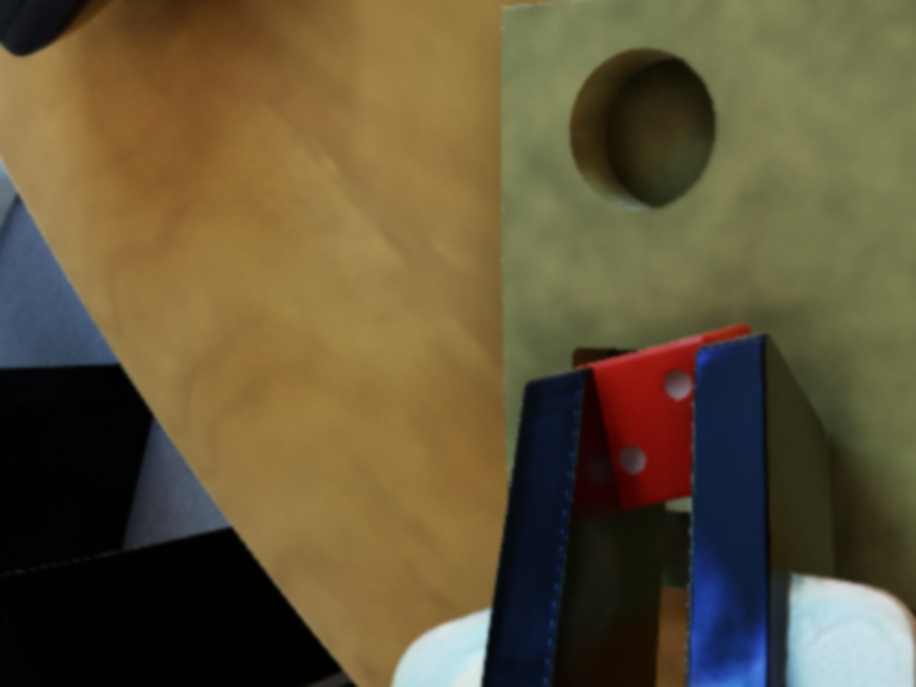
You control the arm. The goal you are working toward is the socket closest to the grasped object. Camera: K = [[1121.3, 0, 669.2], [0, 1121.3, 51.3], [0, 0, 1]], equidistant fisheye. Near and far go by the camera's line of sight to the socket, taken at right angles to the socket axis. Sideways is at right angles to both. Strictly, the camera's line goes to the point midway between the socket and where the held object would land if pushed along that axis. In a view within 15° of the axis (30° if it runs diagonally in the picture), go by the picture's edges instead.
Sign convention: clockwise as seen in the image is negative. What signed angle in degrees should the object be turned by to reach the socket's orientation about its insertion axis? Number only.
-15

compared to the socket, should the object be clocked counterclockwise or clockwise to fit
clockwise

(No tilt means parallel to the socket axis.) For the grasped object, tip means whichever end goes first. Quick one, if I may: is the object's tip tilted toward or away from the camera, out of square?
Away

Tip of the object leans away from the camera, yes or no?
Yes

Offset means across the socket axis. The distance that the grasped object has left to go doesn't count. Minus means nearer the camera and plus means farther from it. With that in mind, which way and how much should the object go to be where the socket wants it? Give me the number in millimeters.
+9 mm

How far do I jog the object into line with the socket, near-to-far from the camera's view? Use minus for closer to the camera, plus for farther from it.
+9 mm

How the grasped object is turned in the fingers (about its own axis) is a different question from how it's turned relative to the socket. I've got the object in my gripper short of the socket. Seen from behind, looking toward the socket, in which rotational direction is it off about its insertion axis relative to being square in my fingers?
Counter-clockwise

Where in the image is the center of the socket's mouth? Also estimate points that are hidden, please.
(645, 430)

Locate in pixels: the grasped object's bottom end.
(704, 404)

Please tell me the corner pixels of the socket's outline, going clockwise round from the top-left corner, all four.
(572, 347), (720, 352), (722, 514), (575, 500)

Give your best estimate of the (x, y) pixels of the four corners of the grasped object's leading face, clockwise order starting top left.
(624, 354), (750, 321), (787, 455), (659, 483)

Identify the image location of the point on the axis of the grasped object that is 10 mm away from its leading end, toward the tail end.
(674, 418)

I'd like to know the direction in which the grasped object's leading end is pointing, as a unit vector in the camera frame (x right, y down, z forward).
[0.34, 0.15, 0.93]

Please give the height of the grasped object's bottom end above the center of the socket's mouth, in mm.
2

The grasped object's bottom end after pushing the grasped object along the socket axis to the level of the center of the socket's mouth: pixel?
(711, 401)

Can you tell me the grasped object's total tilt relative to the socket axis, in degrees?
5
